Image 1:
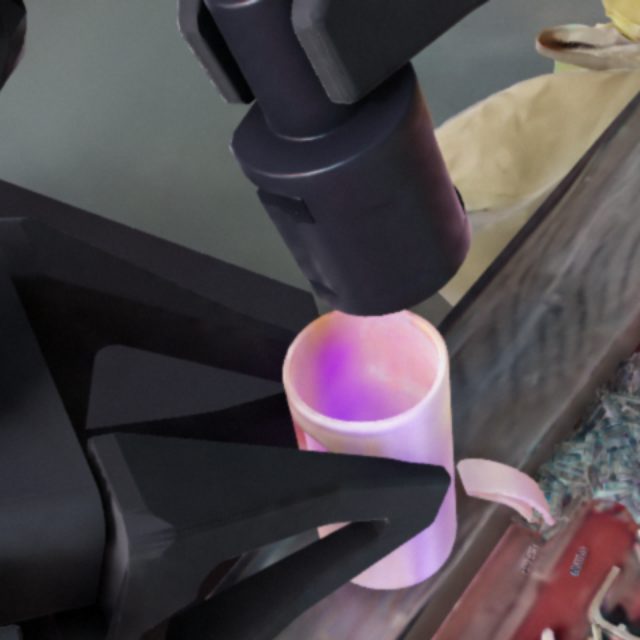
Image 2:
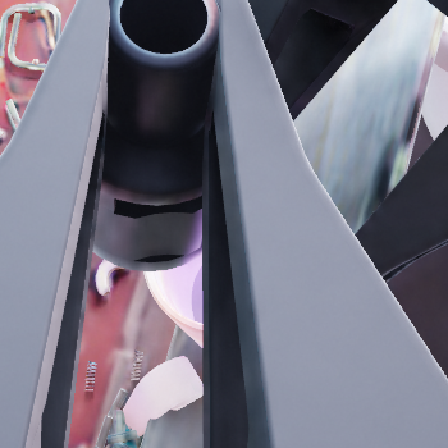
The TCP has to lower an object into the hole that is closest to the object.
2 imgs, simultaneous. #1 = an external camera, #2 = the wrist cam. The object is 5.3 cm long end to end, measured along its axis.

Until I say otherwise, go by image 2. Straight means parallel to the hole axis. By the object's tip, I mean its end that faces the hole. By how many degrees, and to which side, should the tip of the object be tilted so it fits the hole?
11° to the right

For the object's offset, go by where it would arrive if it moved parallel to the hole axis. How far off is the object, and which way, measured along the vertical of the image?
3.0 mm toward the top

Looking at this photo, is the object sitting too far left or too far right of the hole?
It's sitting too far left.

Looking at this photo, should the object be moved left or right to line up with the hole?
It should be moved right.

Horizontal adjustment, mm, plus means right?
8.4 mm

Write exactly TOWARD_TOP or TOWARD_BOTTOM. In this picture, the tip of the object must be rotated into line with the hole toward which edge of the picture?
TOWARD_TOP
